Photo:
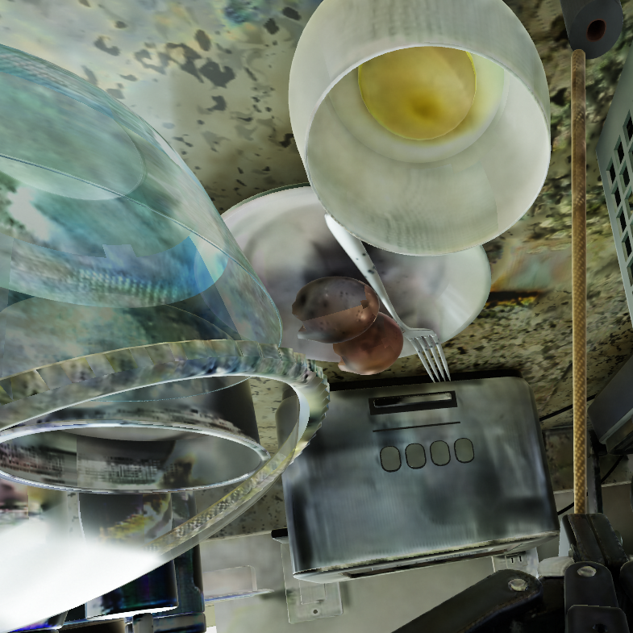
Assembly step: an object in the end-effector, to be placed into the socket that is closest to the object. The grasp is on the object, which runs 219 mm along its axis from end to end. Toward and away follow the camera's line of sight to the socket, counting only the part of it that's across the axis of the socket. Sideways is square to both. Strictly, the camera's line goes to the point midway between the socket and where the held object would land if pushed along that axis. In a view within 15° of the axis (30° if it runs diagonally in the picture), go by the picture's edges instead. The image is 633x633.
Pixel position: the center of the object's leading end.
(578, 54)
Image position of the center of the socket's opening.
(596, 30)
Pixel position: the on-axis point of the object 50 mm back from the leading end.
(578, 180)
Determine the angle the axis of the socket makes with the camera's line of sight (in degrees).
41°
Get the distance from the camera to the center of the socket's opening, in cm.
26.5 cm
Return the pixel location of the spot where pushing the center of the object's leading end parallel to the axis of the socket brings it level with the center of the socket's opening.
(573, 32)
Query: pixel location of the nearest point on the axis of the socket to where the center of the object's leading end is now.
(601, 52)
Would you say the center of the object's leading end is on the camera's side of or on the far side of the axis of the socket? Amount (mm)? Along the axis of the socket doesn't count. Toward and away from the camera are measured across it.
camera's side, 3.7 mm
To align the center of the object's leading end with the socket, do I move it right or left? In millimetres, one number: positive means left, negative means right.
-8.2
